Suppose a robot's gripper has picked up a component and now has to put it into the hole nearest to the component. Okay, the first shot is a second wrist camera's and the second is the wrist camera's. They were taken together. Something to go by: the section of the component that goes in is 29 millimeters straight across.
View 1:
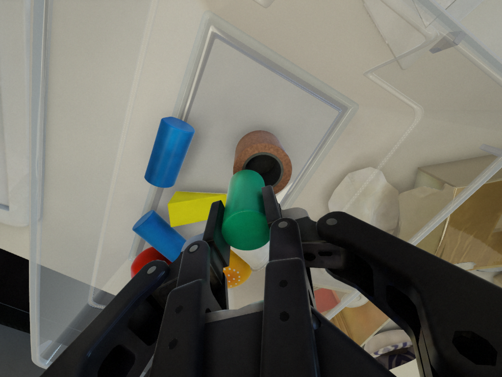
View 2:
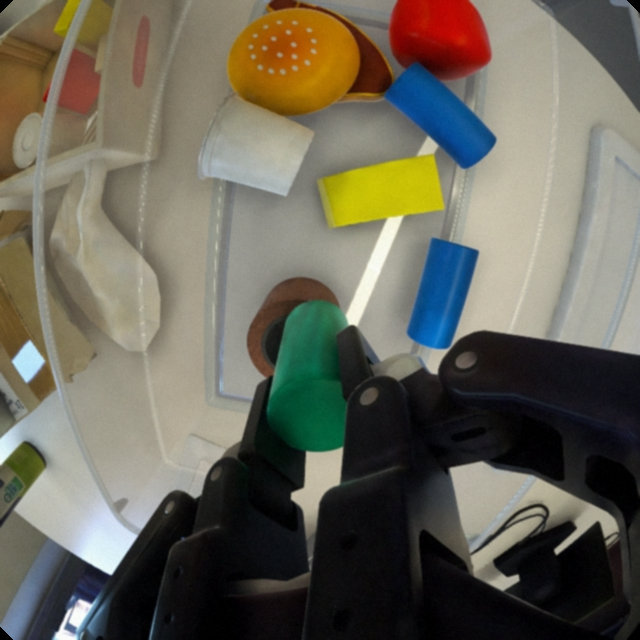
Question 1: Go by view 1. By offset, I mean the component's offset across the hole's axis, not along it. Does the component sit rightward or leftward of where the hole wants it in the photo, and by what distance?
Leftward, 14.1 mm
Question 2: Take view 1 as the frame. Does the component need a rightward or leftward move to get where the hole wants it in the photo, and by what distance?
Rightward, 14.1 mm
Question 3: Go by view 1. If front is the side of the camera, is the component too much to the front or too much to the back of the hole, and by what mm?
Too much to the back, 6.9 mm.
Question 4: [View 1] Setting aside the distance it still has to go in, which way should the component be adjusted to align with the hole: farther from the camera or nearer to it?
Nearer
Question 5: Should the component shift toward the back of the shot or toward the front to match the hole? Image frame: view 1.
Toward the front
